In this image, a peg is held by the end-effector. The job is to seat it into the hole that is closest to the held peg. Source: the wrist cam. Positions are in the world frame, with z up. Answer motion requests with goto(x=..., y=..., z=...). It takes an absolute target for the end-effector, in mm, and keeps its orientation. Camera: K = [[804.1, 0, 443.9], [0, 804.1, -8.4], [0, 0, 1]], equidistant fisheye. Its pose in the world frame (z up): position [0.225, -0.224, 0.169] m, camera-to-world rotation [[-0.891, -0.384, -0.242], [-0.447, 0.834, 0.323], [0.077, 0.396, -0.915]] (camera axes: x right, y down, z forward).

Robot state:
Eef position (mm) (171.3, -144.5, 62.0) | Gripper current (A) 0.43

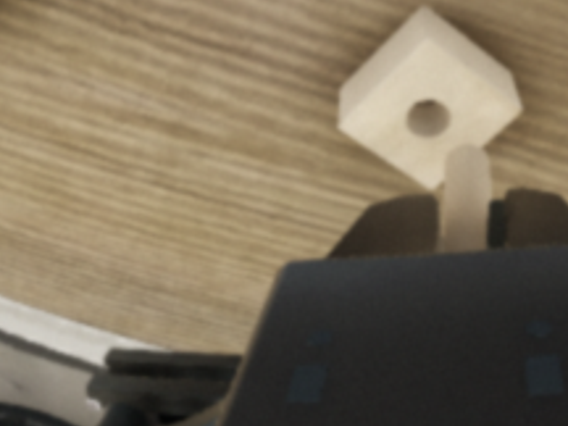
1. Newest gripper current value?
0.43 A
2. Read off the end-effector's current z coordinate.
62.0
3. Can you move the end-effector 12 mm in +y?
goto(x=171.3, y=-132.5, z=62.0)
